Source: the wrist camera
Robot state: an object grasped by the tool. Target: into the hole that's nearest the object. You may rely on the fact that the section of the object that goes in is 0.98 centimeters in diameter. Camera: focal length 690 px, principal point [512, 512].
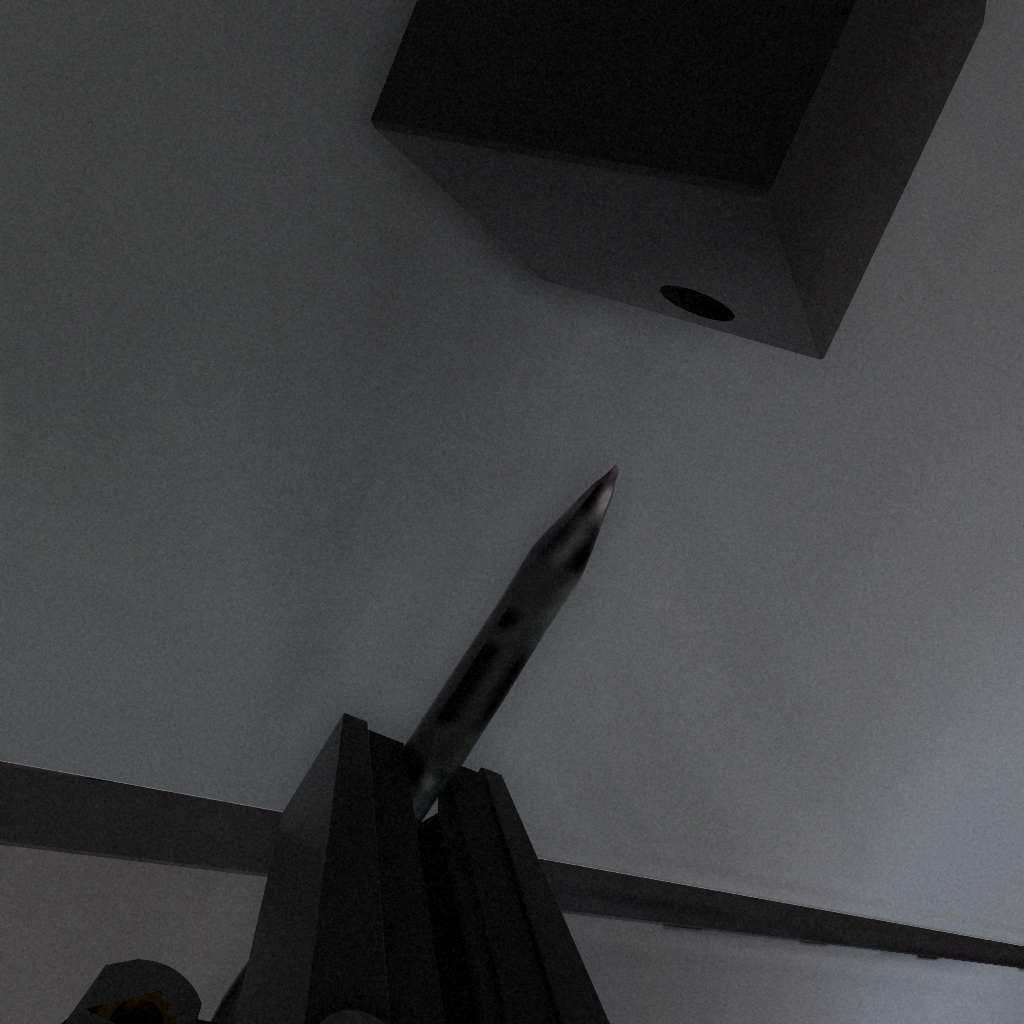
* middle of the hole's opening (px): [696, 303]
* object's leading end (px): [618, 466]
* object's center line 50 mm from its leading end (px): [460, 709]
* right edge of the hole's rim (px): [734, 318]
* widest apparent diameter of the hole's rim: 80 px
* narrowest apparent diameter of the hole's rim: 22 px
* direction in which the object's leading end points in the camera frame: [0.53, -0.84, -0.12]
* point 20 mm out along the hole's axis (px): [643, 421]
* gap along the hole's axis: 28 mm
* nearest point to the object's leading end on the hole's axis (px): [622, 467]
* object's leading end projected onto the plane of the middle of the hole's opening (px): [690, 306]

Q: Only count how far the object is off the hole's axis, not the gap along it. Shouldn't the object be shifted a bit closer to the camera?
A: Yes

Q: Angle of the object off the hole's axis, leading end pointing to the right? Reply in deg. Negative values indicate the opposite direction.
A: 9

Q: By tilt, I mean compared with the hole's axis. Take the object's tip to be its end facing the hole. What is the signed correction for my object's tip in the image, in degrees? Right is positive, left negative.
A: -9°
